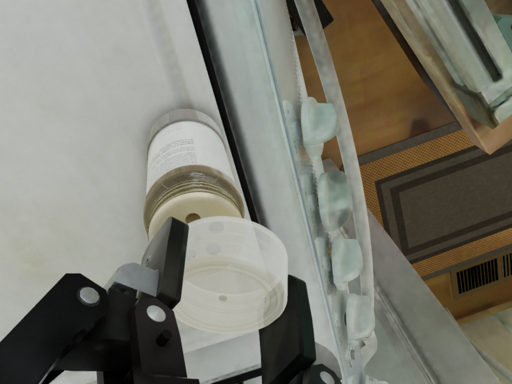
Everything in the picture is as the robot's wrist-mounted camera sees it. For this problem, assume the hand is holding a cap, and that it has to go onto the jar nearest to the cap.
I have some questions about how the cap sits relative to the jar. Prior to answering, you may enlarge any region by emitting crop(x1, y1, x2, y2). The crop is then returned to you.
crop(80, 80, 360, 360)
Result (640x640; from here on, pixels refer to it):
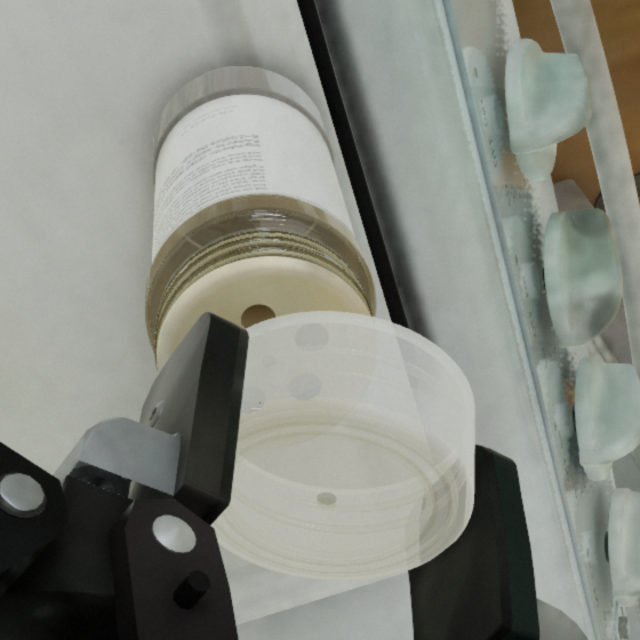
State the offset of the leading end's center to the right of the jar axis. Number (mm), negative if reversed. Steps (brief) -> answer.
Leading end at [337, 408], jar at [268, 361]
Gap along the axis ≈ 25.7 mm
Pushed straight on, it lands at [320, 328]
Its miss has a component of 56.2 px to the right
Scale that way ≈ 5.63 px/mm
Offset = 56.2 / 5.63 = 10.0 mm
Answer: 10.0
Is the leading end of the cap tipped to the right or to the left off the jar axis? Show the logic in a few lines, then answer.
Leading end at [337, 408]
10 mm back along its center line: [331, 458]
If it were straight, that would be at [344, 444]
The difference has a component of 15.1 px to the left
At about 6.6 px/mm, that's 15.1 / 6.6 = 2.3 mm
Its tail end leans asin(2.3 / 10) = 13° that way, so its leading end points to the right
Answer: right
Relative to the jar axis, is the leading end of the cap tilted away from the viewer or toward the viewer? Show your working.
Leading end at [337, 408]
10 mm back along its center line: [331, 458]
If it were straight, that would be at [344, 444]
The difference has a component of 13.4 px away from the viewer
At about 5.38 px/mm, that's 13.4 / 5.38 = 2.5 mm
Its tail end leans asin(2.5 / 10) = 14° that way, so its leading end points toward the viewer
Answer: toward
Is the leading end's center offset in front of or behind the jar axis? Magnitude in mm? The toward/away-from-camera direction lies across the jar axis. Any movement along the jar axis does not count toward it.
in front, 4.9 mm
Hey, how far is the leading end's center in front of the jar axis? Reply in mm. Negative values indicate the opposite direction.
4.9
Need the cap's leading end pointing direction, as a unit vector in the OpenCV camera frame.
[0.05, -0.67, 0.74]
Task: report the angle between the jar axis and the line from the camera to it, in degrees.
31 degrees
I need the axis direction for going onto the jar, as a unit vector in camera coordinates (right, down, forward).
[-0.16, -0.44, 0.88]
